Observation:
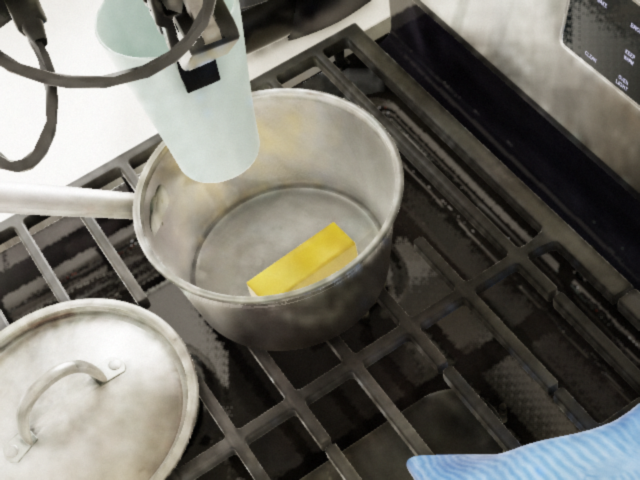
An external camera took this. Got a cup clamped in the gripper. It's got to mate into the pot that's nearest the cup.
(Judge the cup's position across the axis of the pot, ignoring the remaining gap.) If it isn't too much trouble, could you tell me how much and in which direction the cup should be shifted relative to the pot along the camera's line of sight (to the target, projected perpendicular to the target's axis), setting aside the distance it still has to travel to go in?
12.8 mm toward the camera
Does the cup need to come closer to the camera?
Yes.
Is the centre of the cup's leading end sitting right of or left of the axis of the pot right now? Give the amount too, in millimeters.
23.6 mm left
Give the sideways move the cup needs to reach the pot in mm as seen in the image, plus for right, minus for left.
+23.6 mm
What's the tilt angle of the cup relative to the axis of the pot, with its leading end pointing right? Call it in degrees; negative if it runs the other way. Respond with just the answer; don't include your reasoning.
+2
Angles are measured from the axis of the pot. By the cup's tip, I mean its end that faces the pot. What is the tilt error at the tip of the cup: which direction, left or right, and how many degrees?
Right, 2°
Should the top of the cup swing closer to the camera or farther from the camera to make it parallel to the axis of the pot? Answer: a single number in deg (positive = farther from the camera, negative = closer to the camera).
-3
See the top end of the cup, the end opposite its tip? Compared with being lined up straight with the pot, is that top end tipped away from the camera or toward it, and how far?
Away from the camera, 3 degrees.
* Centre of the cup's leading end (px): (219, 153)
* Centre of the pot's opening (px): (266, 187)
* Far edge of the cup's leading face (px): (211, 126)
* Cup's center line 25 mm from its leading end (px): (210, 128)
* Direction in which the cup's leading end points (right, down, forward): [0.19, 0.62, 0.76]
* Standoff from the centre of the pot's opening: 34.5 mm
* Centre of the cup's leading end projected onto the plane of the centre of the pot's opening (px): (230, 184)
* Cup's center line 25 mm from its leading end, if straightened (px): (211, 129)
